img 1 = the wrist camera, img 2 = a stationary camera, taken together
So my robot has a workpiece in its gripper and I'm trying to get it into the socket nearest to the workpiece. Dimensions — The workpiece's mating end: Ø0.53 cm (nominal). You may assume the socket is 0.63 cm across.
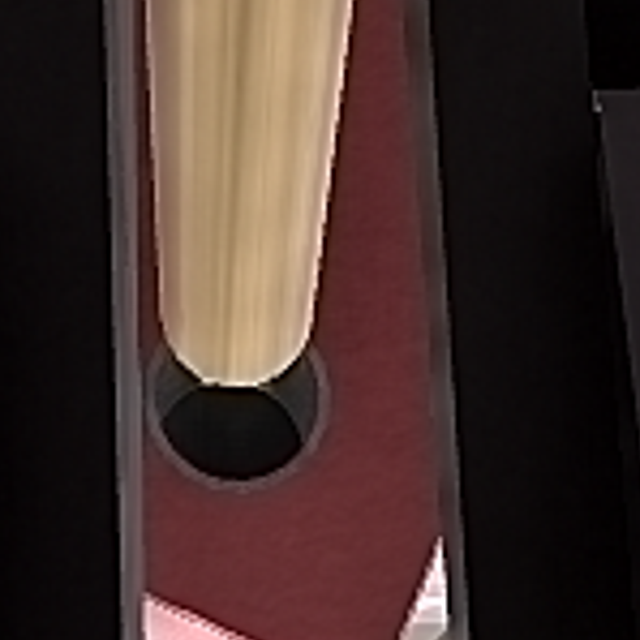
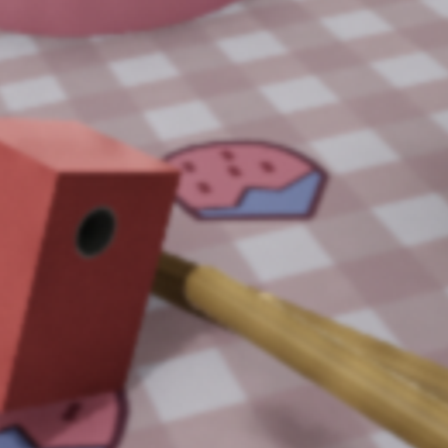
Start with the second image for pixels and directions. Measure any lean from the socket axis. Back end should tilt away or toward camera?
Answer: toward
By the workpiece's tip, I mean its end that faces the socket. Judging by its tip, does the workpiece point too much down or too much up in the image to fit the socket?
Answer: up
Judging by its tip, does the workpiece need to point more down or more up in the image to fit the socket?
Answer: down
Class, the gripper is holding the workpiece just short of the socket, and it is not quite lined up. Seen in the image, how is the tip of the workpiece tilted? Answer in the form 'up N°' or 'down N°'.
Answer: up 3°
